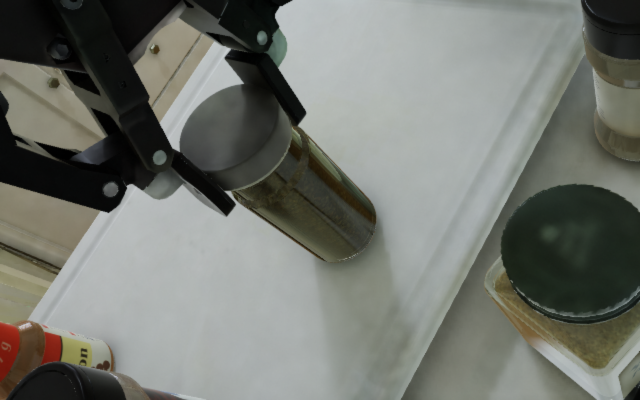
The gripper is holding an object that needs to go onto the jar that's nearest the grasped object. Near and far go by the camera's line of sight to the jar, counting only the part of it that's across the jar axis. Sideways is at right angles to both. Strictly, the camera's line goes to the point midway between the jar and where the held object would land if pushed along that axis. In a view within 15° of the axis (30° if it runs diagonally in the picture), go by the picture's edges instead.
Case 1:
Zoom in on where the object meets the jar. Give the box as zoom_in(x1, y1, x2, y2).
zoom_in(130, 70, 310, 250)
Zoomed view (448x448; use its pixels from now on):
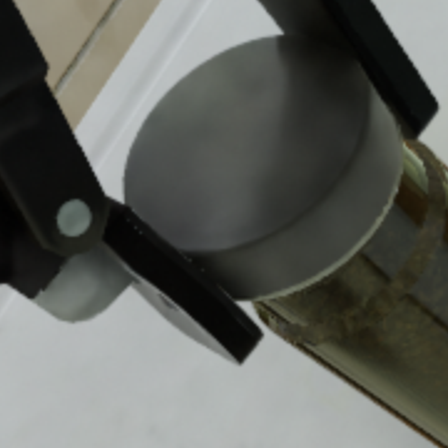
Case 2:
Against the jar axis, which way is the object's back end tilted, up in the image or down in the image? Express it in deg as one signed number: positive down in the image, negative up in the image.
-8
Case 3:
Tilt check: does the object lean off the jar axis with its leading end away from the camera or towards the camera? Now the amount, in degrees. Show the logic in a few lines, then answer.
If it were straight, the object would be seen about 51° from end-on
It's seen about 46° from end-on
Its back end leans 51 - 46 = 5° towards the camera, so its leading end points away from the camera
So: Away, 5 degrees
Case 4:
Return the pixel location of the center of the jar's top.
[302, 198]
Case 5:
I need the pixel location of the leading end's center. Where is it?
[280, 187]
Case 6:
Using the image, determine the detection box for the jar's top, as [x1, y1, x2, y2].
[213, 102, 399, 301]
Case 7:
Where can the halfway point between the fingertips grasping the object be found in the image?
[314, 227]
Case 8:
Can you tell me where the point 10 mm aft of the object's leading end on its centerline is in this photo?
[252, 151]
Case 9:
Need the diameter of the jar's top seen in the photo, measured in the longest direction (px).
227 px
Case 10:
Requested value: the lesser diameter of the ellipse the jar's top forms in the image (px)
149 px
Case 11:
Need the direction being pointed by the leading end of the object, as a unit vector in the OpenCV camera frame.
[0.33, 0.49, 0.81]
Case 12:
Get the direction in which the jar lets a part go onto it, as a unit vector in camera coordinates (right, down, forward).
[0.48, 0.43, 0.76]
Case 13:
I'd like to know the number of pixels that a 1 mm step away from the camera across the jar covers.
3.8
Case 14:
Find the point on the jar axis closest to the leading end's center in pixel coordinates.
[282, 182]
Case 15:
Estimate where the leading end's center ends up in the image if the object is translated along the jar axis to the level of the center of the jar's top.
[300, 204]
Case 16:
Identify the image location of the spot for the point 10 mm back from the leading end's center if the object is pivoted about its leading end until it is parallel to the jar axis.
[243, 156]
